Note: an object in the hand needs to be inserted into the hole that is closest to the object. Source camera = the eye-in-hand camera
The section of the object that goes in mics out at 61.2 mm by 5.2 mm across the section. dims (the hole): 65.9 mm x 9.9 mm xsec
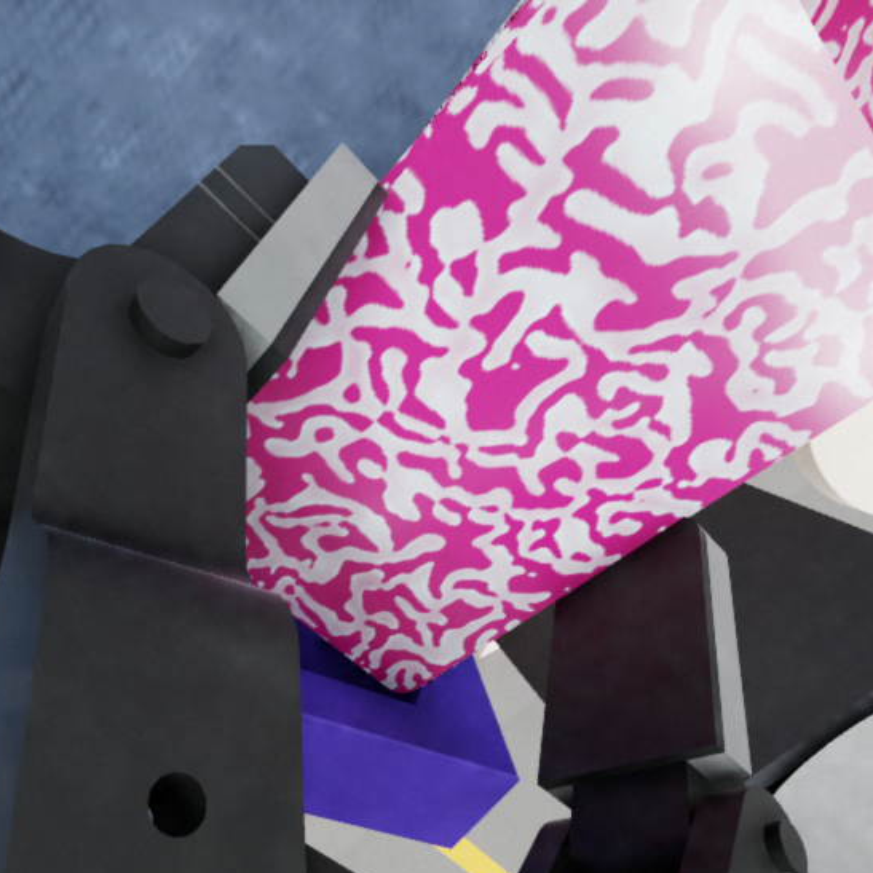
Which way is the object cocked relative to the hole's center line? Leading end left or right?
Left

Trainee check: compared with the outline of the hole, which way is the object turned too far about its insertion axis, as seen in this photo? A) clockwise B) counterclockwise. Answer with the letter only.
A

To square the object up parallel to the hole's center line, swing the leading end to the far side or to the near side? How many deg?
3.1° to the near side

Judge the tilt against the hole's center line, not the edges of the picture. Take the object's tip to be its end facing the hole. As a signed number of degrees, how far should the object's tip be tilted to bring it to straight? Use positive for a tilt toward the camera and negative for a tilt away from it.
+3.1°

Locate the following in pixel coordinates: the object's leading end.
(281, 600)

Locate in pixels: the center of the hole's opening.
(261, 637)

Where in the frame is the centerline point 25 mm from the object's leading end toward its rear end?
(387, 506)

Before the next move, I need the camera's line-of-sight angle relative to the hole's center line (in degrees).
54.1

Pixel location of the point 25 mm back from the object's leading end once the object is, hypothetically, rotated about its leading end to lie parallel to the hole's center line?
(352, 474)

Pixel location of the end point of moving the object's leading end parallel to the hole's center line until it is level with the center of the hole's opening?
(261, 637)

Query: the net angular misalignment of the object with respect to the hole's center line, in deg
16.0
